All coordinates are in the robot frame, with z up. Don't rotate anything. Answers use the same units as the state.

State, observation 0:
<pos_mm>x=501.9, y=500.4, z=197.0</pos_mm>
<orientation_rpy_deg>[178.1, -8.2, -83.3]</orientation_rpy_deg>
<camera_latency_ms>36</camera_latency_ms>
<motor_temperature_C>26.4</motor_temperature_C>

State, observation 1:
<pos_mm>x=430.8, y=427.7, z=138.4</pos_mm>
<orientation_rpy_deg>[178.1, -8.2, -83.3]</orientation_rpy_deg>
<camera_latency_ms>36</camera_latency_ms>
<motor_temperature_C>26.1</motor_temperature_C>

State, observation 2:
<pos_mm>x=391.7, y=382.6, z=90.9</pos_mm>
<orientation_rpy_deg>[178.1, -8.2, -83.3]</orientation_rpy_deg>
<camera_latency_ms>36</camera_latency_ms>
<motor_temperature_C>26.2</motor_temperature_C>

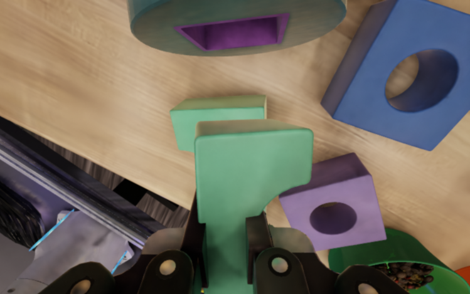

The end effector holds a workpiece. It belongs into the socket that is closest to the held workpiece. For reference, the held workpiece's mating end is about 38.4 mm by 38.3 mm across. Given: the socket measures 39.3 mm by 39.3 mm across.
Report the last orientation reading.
[178.1, -8.2, -83.3]
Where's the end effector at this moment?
x=391.7, y=382.6, z=90.9
